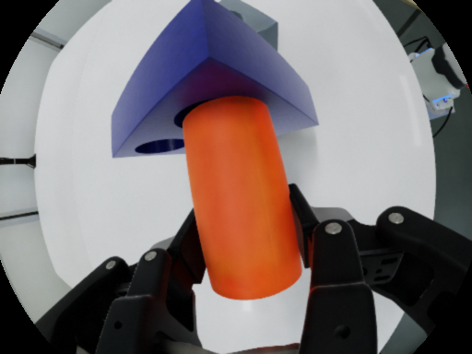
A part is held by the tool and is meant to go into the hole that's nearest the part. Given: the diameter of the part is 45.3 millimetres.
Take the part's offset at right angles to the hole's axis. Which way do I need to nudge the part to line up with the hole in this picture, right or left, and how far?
Left, 4.4 mm
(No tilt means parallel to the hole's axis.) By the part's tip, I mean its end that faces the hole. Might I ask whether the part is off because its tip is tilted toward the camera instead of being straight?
No
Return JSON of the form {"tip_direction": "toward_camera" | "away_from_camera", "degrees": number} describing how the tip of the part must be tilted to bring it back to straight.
{"tip_direction": "toward_camera", "degrees": 9}
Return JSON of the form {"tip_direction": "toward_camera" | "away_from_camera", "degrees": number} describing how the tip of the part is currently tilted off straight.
{"tip_direction": "away_from_camera", "degrees": 9}
